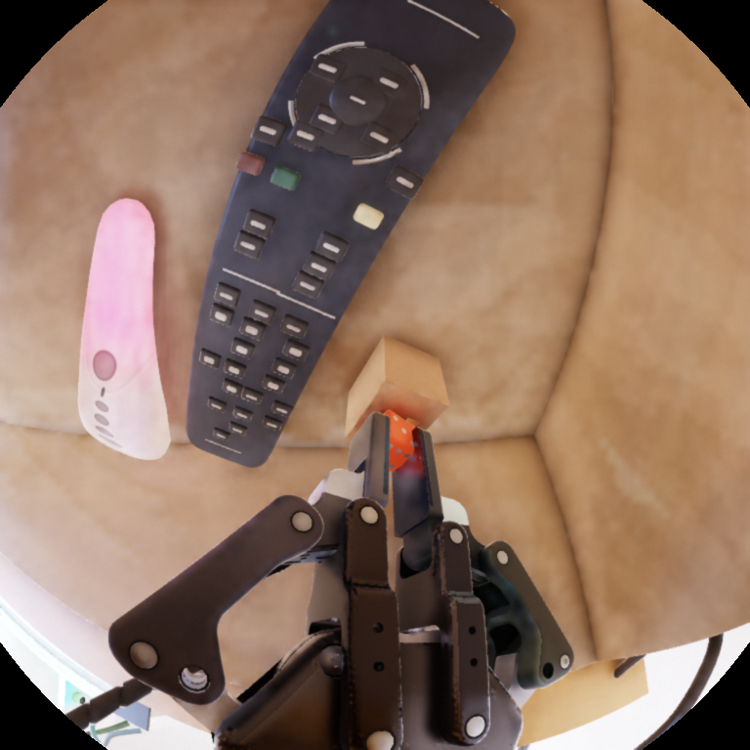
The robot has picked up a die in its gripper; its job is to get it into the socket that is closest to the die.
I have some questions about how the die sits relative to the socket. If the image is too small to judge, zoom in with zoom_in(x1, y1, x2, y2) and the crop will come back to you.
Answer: zoom_in(330, 370, 440, 480)
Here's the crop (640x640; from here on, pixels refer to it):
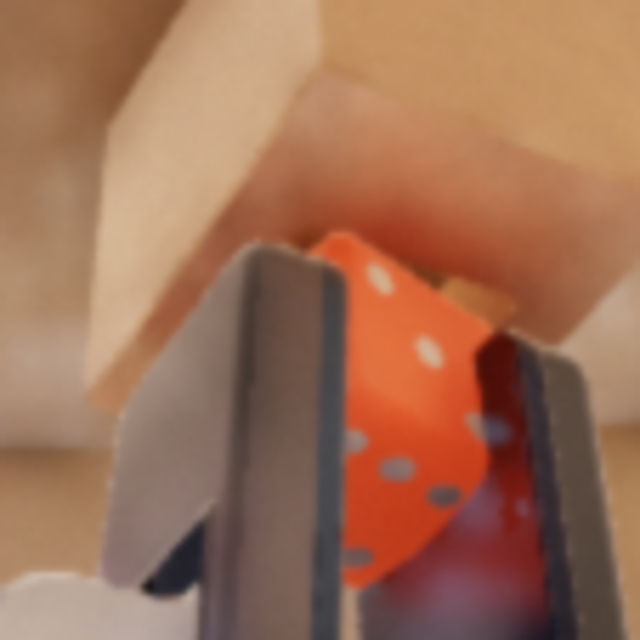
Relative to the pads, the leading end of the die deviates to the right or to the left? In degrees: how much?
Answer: 0°
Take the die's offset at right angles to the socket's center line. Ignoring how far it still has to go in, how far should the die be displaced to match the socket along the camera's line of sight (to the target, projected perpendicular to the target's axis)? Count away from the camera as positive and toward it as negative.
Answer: +2.0 mm
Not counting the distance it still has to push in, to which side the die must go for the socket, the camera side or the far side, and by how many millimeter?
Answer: To the far side, 2.0 mm.
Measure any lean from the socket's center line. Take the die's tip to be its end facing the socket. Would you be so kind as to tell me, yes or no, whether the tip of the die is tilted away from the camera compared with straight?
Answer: Yes
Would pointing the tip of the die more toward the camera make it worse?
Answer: No
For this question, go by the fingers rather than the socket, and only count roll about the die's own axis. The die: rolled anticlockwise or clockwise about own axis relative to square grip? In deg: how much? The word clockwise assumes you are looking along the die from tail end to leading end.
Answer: Clockwise, 13°
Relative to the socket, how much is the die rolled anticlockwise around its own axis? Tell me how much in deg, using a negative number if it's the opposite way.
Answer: -14
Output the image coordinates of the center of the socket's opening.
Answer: [350, 338]
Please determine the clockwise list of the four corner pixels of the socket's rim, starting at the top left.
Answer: [296, 223], [523, 300], [397, 437], [184, 372]
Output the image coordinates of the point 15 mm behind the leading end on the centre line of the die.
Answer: [352, 498]
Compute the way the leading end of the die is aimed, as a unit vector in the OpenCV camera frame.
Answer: [0.01, -0.58, 0.82]
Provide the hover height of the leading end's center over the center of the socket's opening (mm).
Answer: 1.2 mm
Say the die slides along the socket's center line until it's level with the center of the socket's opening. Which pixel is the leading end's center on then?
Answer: [345, 320]
